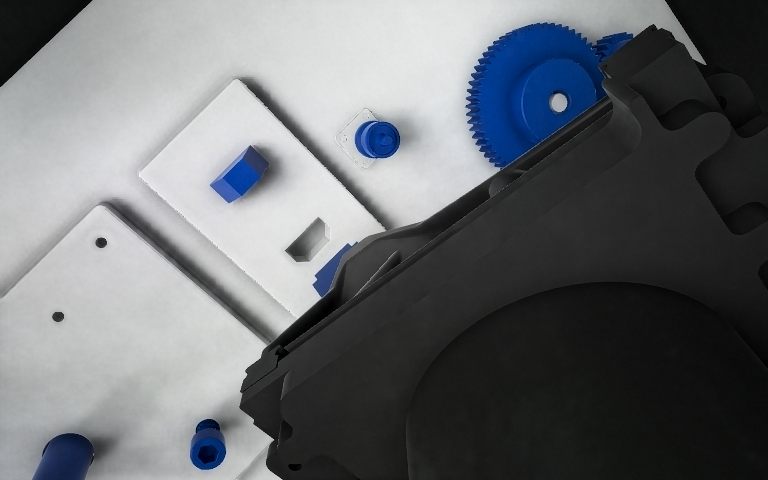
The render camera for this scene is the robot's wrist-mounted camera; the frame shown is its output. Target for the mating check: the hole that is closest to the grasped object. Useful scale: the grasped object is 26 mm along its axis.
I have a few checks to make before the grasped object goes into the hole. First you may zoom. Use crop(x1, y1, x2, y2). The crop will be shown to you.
crop(260, 170, 390, 300)
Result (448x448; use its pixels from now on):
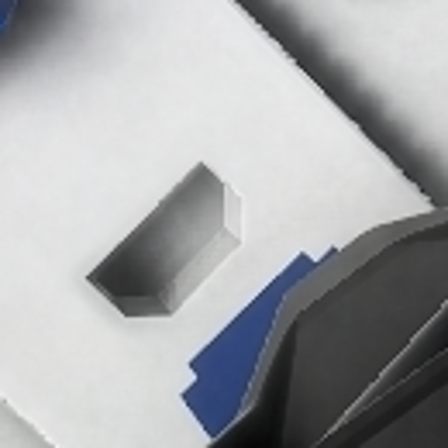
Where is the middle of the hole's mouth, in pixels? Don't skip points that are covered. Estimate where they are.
[176, 248]
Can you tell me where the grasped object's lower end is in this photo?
[270, 332]
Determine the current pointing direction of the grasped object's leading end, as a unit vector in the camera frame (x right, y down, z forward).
[-0.32, -0.23, 0.92]
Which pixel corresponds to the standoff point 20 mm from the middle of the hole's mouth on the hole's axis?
[208, 282]
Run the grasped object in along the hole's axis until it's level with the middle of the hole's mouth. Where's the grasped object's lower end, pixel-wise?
[227, 290]
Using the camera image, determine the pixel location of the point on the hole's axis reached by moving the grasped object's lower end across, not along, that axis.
[213, 288]
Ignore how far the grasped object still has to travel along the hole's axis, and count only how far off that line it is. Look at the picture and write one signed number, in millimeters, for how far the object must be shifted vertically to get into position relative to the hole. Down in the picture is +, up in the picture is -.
-5.0 mm
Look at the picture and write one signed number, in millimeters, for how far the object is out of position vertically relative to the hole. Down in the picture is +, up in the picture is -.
+5.0 mm
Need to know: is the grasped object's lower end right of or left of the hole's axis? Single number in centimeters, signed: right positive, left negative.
0.58
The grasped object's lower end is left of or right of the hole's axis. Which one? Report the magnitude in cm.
Right, 0.58 cm
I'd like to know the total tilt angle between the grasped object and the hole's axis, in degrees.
4°
